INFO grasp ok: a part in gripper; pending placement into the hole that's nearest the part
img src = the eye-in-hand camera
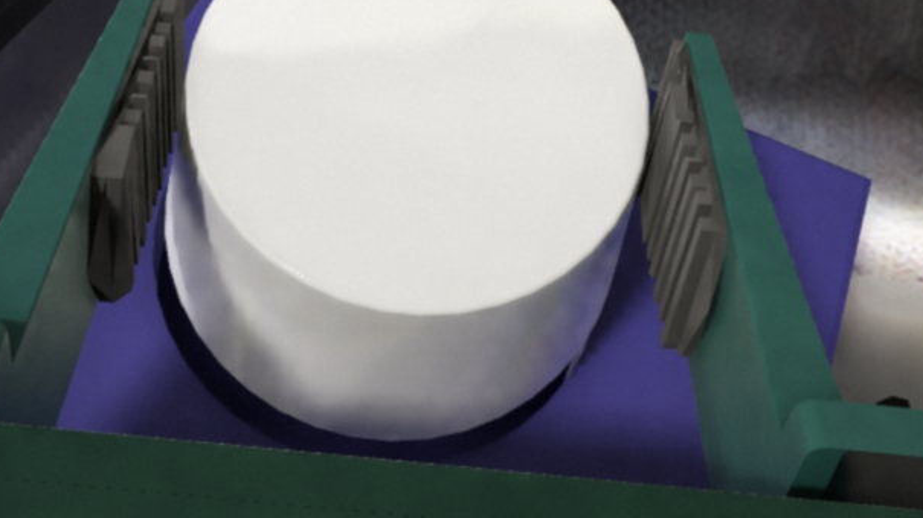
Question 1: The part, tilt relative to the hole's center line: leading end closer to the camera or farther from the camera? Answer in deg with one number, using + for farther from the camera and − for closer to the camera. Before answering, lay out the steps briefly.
Leading end at (395, 212)
50 mm back along its center line: (422, 87)
If it were straight, that would be at (434, 52)
The difference has a component of 34.8 px closer to the camera
At about 5.49 px/mm, that's 34.8 / 5.49 = 6.3 mm
Its back end leans asin(6.3 / 50) = 7° that way, so its leading end points farther from the camera
Final answer: 7
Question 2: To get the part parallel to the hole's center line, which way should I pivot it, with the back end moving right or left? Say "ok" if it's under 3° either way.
ok
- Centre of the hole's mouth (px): (382, 243)
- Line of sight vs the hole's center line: 28°
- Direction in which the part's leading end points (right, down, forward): [-0.12, 0.46, 0.88]
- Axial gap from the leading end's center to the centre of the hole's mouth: 12.1 mm
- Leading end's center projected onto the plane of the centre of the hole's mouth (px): (387, 242)
